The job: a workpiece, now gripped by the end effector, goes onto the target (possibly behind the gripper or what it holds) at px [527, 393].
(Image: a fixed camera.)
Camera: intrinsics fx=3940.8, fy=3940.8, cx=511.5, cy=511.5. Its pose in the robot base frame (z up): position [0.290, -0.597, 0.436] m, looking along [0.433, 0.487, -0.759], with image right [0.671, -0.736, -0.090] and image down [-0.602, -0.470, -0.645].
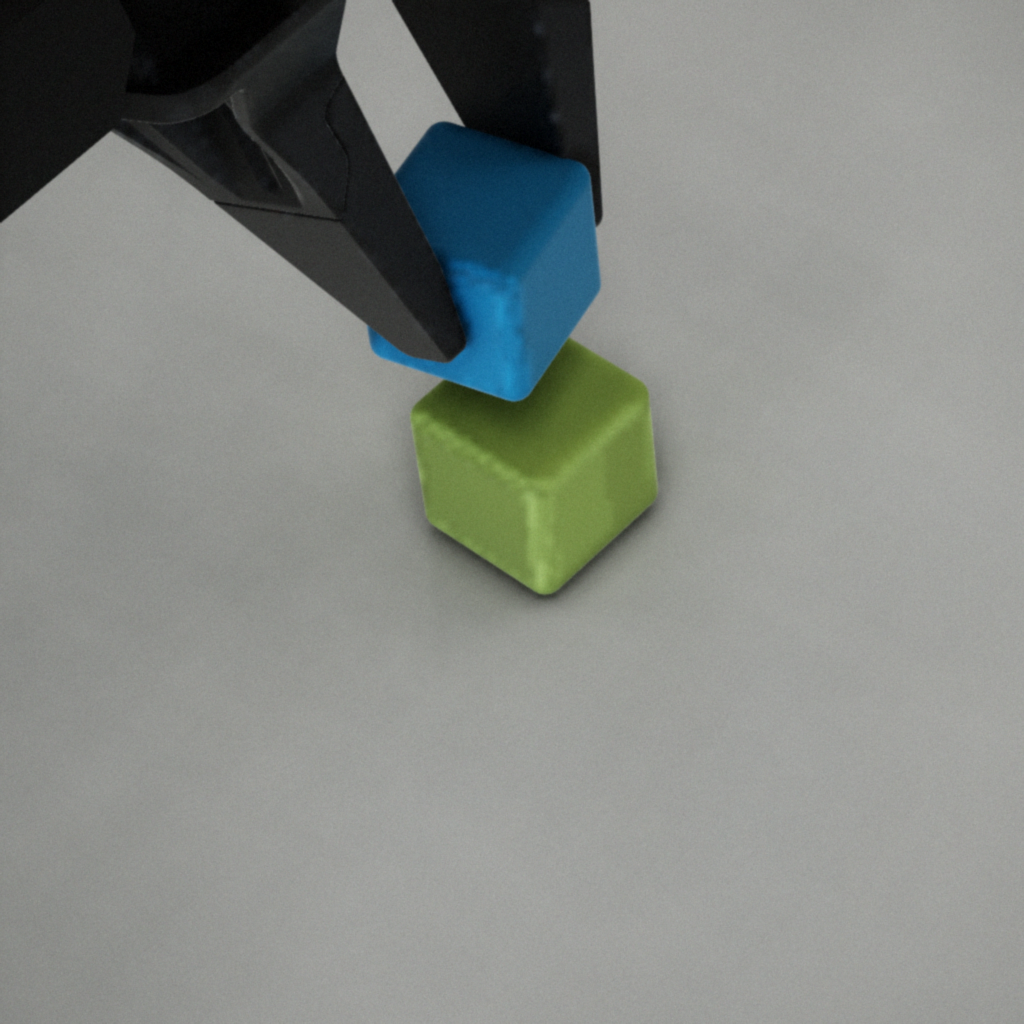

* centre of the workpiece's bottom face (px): (487,325)
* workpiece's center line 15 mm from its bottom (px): (477,252)
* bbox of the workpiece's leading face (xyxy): [367, 241, 606, 412]
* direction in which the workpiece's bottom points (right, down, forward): [0.09, 0.65, 0.75]
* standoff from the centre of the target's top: 10.6 mm
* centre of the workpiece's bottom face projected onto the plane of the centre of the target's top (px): (494,374)
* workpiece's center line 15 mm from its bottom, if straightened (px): (477,252)
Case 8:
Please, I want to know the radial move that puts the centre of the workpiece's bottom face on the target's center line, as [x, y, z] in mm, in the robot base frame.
[0.2, -6.4, 0.0]
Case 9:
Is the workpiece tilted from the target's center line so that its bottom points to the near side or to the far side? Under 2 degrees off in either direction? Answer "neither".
neither
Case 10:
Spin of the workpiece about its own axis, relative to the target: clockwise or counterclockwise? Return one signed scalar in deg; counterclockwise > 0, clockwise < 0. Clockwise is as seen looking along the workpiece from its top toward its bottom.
14
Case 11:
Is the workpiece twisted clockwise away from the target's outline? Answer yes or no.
No
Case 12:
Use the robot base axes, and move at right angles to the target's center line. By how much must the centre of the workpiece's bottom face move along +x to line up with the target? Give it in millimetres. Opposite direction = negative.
0.2
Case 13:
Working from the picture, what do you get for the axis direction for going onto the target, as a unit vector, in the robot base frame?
[0.00, 0.00, -1.00]
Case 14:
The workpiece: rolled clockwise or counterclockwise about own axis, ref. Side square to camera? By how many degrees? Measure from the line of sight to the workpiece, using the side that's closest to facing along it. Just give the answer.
34 degrees clockwise
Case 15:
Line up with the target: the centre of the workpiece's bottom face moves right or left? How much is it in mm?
4.4 mm right
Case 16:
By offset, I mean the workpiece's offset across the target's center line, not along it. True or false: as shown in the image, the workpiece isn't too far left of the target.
False
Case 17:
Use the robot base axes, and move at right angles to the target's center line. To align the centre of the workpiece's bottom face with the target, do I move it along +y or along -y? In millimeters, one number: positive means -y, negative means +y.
6.4
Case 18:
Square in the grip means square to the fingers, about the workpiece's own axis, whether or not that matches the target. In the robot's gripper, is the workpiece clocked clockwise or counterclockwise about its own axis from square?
counterclockwise
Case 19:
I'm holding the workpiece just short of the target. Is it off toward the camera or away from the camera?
It's off away from the camera.
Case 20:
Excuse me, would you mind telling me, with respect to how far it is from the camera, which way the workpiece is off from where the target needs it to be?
Too far from the camera
